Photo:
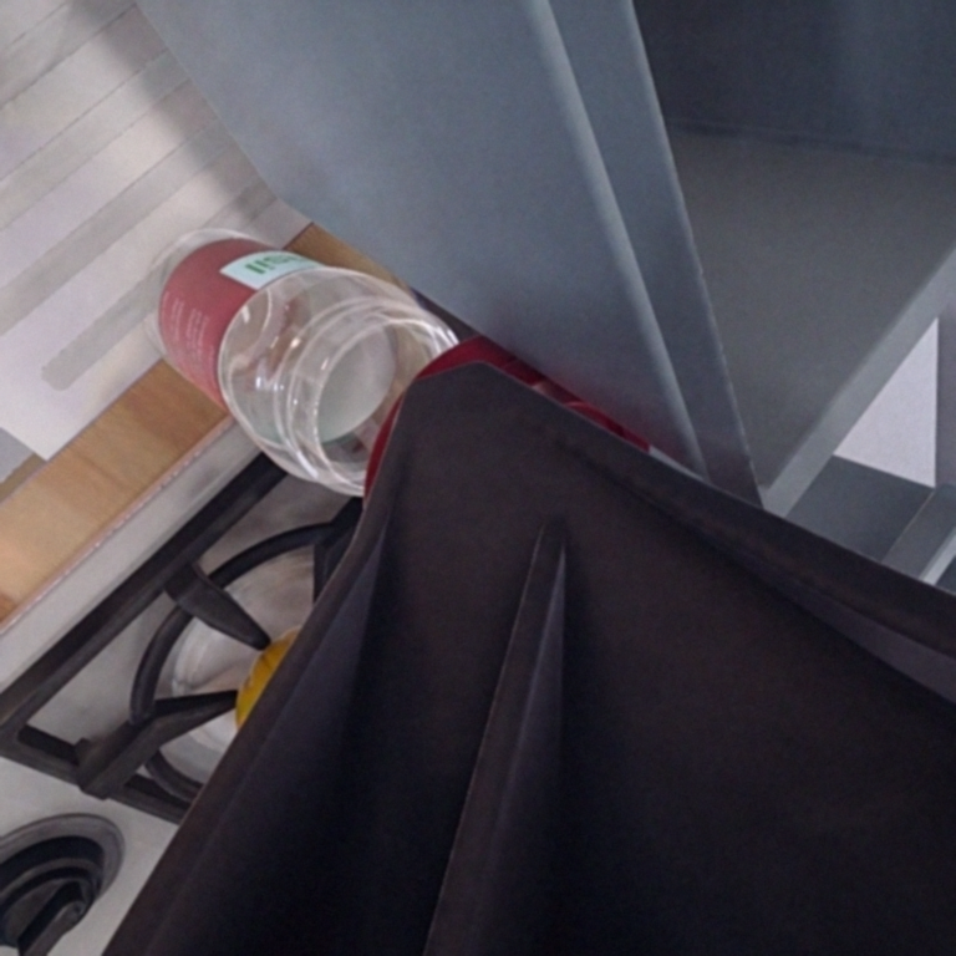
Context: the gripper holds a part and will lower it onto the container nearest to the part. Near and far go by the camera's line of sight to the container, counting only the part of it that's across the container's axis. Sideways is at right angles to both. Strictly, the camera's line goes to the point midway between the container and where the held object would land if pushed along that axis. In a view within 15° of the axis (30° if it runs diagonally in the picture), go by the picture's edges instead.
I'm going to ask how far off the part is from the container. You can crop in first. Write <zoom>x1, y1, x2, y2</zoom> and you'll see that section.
<zoom>180, 170, 640, 630</zoom>
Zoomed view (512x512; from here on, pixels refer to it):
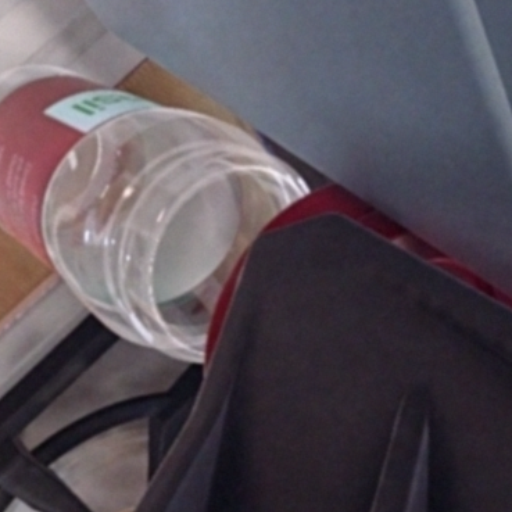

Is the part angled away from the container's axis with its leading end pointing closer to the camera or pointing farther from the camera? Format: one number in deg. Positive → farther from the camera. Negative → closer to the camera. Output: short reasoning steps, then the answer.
If it were straight, the part would be seen about 45° from end-on
It's seen about 46° from end-on
Its rear end leans 46 - 45 = 1° farther from the camera, so its leading end points closer to the camera
Answer: -1

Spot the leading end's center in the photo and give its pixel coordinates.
(336, 329)

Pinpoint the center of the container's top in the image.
(238, 266)

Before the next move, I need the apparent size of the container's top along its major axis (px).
212

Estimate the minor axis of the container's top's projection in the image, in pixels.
171

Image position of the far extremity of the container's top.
(306, 306)

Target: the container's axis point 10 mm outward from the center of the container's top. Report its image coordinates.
(270, 285)

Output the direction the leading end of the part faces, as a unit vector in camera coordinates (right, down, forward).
[-0.62, -0.38, 0.69]

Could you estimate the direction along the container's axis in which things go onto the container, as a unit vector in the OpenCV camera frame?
[-0.61, -0.38, 0.70]

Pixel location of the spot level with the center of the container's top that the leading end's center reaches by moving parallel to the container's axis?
(229, 266)
